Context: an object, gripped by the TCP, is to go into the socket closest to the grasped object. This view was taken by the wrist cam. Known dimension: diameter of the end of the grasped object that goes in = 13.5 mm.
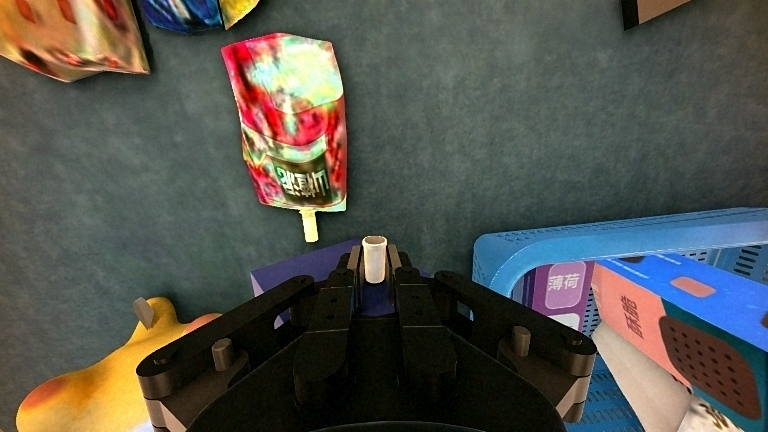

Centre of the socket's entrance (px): x=374, y=279
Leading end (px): x=374, y=278
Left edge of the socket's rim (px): x=363, y=280
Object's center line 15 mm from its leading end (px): x=374, y=257
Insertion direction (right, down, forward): [0.01, 0.96, 0.30]
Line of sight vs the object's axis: 56°
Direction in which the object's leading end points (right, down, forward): [-0.01, 0.95, 0.32]
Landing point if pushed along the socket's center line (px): x=375, y=284

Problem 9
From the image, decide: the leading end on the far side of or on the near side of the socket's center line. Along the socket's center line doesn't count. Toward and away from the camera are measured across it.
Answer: Near side

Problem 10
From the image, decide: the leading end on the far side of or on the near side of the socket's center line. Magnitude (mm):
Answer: Near side, 5.4 mm
